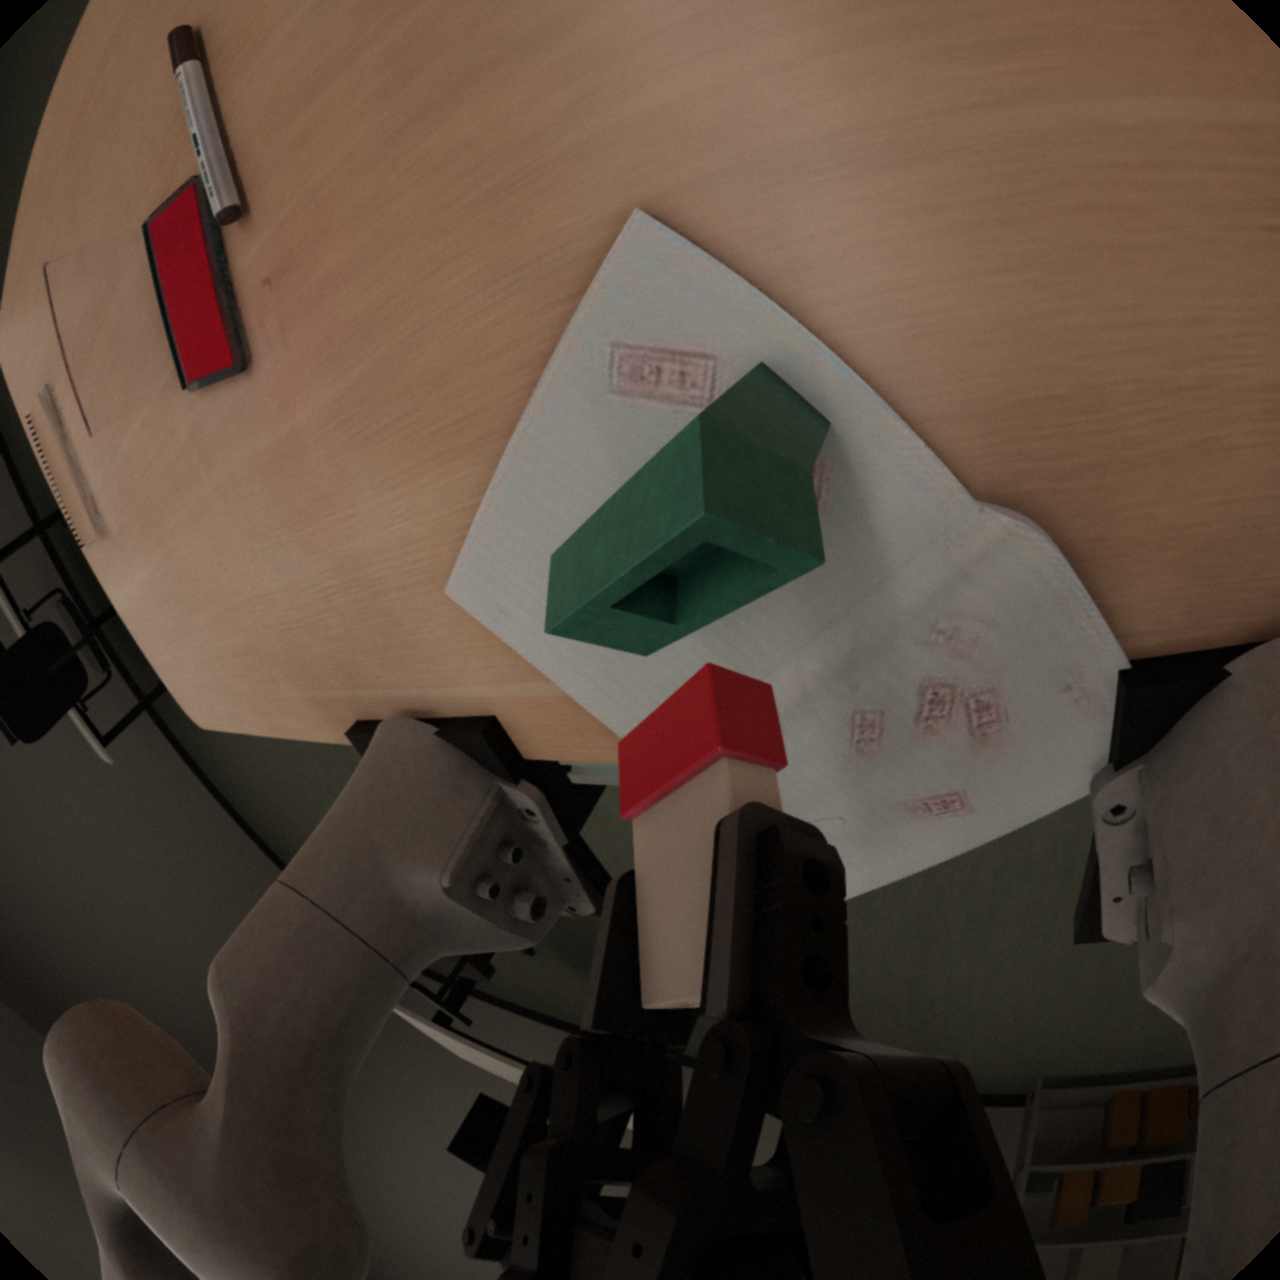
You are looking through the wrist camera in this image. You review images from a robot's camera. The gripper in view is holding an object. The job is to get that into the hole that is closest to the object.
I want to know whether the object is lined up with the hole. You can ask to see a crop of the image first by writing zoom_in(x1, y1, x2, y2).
zoom_in(490, 400, 1110, 1020)
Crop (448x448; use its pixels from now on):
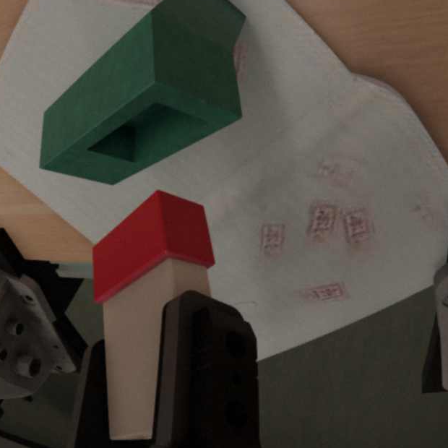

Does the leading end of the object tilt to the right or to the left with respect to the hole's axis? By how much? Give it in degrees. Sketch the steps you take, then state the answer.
Leading end at (145, 227)
30 mm back along its center line: (154, 314)
If it were straight, that would be at (145, 320)
The difference has a component of 8.9 px to the right
At about 3.35 px/mm, that's 8.9 / 3.35 = 2.7 mm
Its back end leans asin(2.7 / 30) = 5° that way, so its leading end points to the left
Answer: Left, 5°

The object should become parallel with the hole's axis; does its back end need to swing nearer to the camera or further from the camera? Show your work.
If it were straight, the object would be seen about 76° from end-on
It's seen about 58° from end-on
Its back end leans 76 - 58 = 18° nearer to the camera, so its leading end points further from the camera
Answer: Further
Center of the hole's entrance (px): (144, 136)
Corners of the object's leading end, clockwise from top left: (91, 247), (157, 187), (204, 204), (135, 258)
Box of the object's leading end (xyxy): [91, 187, 204, 258]
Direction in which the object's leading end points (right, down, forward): [-0.05, -0.77, 0.63]
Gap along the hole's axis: 32.4 mm
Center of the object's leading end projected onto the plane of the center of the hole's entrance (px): (143, 137)
